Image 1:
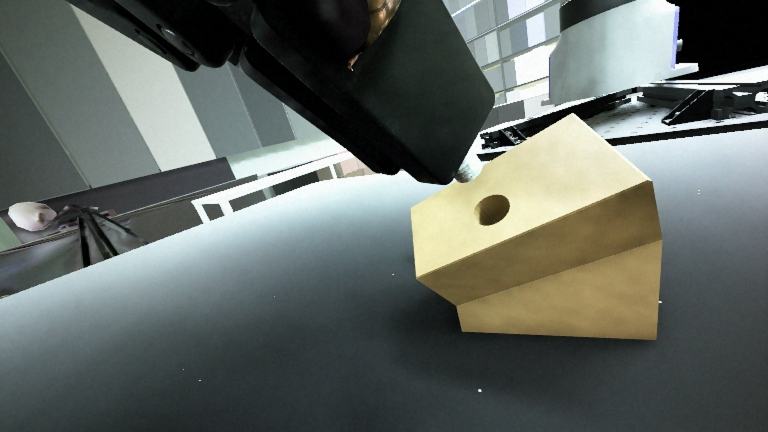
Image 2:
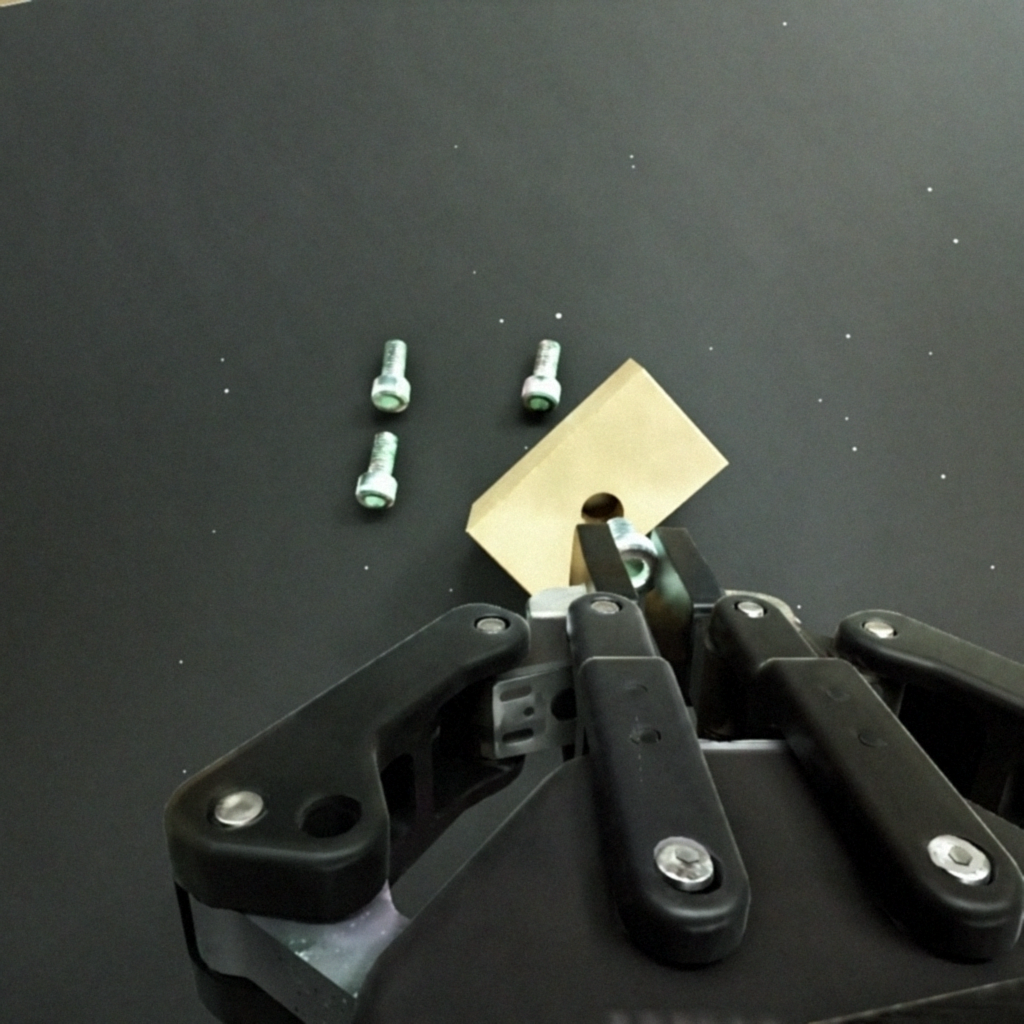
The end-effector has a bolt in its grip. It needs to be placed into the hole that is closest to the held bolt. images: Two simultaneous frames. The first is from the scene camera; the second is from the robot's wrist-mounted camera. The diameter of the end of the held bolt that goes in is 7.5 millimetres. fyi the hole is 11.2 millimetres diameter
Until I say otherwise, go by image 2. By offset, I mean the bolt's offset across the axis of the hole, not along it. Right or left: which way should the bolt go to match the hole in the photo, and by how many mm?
Left, 2.2 mm

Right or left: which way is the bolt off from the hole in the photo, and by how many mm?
Right, 2.2 mm

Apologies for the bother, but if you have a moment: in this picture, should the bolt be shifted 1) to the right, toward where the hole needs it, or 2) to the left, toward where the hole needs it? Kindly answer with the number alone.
2

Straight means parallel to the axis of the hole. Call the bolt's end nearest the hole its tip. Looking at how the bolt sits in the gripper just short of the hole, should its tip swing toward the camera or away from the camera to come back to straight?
Its tip should swing 2° away from the camera.

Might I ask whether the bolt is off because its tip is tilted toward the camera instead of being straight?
Yes

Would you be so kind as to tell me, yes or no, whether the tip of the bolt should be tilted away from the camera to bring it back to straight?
Yes
